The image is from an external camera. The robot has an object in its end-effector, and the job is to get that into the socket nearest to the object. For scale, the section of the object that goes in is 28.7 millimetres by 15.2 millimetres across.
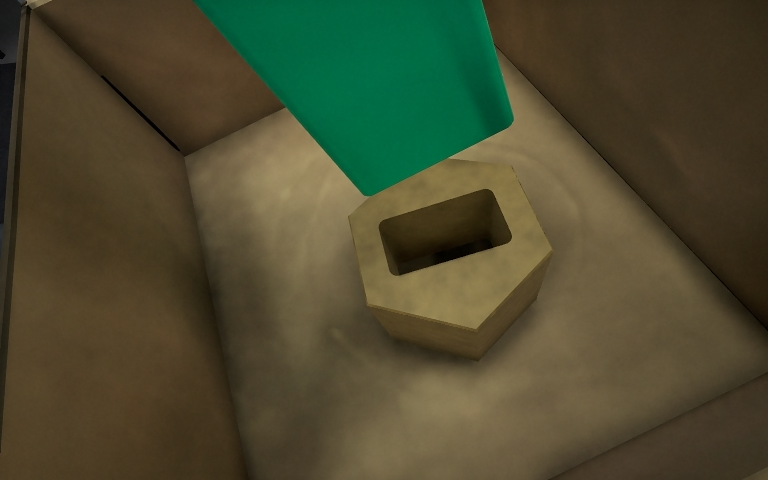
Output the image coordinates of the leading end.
[425, 136]

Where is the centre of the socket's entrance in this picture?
[442, 231]

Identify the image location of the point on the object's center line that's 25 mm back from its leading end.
[357, 12]

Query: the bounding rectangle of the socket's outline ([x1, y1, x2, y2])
[376, 186, 514, 278]

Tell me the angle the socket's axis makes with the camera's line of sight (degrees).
28°

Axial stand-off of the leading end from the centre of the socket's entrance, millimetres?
29.4 mm

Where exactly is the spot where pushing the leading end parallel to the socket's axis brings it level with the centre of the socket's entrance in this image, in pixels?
[440, 217]

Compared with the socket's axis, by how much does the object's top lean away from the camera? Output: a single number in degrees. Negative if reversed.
+4

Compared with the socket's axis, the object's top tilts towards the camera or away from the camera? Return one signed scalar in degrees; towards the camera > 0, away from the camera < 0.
-4

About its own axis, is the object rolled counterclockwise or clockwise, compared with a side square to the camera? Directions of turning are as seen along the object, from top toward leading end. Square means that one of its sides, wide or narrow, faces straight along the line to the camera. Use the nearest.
clockwise

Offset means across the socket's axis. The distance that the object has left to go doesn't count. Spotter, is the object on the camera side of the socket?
No

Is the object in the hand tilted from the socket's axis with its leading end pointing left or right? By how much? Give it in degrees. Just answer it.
right, 14°

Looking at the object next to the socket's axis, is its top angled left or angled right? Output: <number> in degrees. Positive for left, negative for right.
+14
